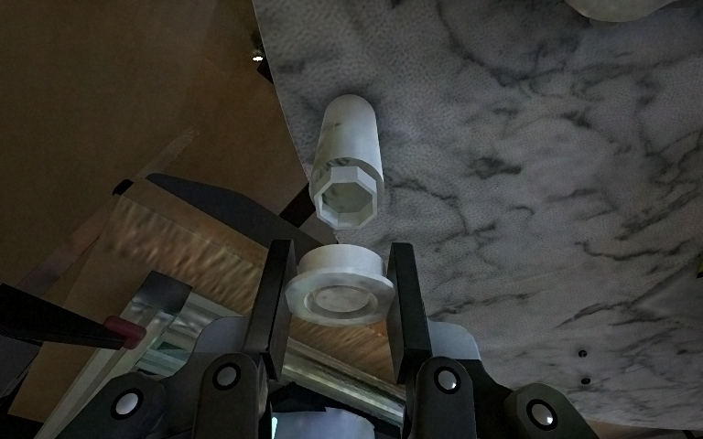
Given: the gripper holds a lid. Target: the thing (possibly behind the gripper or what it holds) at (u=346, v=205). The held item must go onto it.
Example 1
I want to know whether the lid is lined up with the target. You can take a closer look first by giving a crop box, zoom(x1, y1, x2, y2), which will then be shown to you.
zoom(260, 120, 450, 310)
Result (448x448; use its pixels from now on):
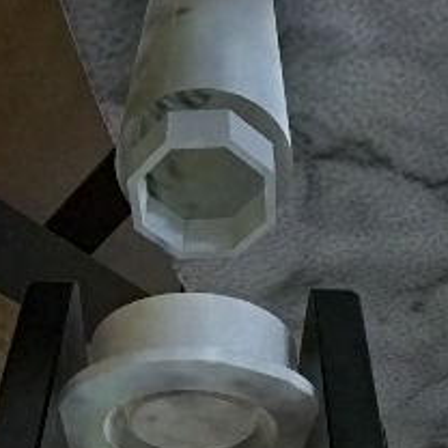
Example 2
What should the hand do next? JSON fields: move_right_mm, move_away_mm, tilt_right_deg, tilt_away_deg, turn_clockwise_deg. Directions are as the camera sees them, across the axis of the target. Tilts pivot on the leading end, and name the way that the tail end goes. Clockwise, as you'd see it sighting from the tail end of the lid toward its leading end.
{"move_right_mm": 0.3, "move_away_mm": -12.3, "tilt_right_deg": -1, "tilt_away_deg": -11, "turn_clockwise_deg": 0}
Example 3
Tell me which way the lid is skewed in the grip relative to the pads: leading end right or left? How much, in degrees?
0°
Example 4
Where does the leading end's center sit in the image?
[193, 352]
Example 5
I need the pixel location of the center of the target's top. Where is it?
[202, 202]
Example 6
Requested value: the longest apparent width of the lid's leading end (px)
204 px
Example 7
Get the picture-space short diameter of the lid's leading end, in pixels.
111 px
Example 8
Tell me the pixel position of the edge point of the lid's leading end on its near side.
[196, 291]
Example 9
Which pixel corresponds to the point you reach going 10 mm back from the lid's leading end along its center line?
[191, 417]
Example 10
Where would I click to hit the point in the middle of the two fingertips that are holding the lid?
[194, 325]
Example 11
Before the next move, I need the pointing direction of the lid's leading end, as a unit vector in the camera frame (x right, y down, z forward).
[0.01, -0.76, 0.65]
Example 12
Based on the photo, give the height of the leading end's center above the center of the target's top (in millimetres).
18.7 mm
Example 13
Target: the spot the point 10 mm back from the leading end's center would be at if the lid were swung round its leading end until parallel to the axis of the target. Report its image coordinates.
[191, 409]
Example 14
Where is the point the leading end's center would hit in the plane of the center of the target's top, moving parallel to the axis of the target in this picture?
[197, 265]
